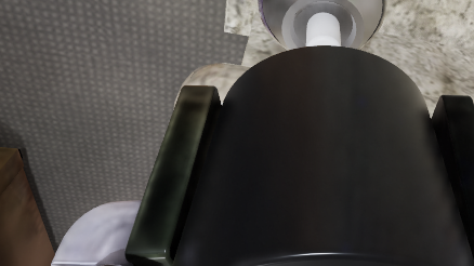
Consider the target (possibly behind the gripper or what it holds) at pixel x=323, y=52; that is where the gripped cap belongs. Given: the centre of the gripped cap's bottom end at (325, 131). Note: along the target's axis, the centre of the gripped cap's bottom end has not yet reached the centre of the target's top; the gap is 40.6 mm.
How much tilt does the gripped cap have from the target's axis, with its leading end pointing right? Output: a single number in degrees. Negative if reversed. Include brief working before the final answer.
Leading end at (325, 131)
30 mm back along its center line: (326, 244)
If it were straight, that would be at (327, 245)
The difference has a component of 1.0 px left
At about 5.29 px/mm, that's 1.0 / 5.29 = 0.2 mm
Its back end leans asin(0.2 / 30) = 0° that way
So: 0
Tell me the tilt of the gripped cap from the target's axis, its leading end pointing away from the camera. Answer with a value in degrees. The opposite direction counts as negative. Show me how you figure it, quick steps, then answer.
If it were straight, the gripped cap would be seen about 45° from end-on
It's seen about 45° from end-on
Its back end leans 45 - 45 = 0°
So: 0
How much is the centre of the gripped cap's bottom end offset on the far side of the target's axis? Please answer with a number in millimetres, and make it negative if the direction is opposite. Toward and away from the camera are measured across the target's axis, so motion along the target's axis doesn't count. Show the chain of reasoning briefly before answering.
Leading end at (325, 131), target at (323, 52)
Gap along the axis ≈ 40.6 mm
Pushed straight on, it lands at (324, 42)
Its miss has a component of 9.6 px towards the camera
Scale that way ≈ 2.51 px/mm
Offset = 9.6 / 2.51 = 3.8 mm
So: -3.8
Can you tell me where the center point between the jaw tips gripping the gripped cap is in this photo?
(327, 104)
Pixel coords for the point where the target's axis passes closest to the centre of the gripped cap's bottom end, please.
(324, 142)
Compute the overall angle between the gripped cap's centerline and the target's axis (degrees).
1
